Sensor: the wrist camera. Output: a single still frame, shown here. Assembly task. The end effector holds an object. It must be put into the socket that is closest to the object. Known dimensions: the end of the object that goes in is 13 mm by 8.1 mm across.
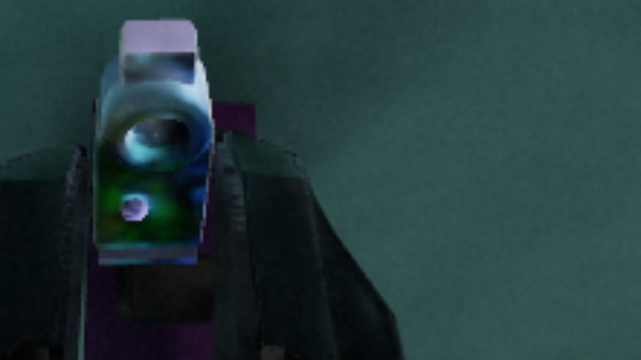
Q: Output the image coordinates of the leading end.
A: (145, 238)

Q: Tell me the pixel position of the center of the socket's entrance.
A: (180, 287)

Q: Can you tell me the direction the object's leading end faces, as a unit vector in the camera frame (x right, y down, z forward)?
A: [-0.04, 0.76, 0.65]

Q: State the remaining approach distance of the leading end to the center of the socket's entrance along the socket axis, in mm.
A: 9.5 mm

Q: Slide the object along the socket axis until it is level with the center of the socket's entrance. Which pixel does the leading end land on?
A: (143, 286)

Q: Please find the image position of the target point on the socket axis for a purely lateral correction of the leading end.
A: (184, 238)

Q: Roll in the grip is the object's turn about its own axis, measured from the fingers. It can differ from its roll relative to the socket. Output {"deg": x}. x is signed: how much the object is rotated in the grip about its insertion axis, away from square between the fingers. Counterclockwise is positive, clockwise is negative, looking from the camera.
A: {"deg": 5}

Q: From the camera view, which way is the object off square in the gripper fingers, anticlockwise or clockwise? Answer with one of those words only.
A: anticlockwise
